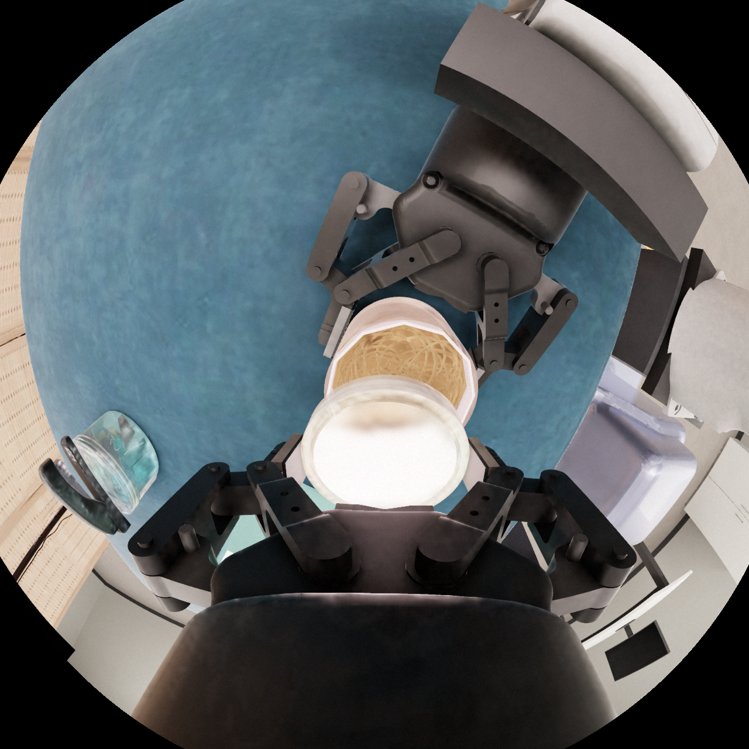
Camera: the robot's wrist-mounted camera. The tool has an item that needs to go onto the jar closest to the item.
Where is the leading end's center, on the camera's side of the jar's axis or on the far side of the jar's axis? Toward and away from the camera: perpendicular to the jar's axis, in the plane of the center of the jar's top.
Far side
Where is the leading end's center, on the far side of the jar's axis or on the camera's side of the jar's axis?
Far side
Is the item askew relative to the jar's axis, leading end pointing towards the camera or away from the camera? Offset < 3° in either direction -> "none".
none
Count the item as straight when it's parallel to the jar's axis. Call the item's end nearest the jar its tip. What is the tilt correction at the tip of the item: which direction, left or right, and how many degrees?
Left, 2°
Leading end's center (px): (385, 447)
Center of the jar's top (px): (399, 396)
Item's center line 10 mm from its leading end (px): (384, 459)
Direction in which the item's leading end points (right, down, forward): [0.04, -0.40, 0.92]
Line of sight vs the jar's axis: 28°
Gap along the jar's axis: 6.2 mm
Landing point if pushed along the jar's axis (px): (385, 440)
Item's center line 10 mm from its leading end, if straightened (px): (385, 459)
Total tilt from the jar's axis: 2°
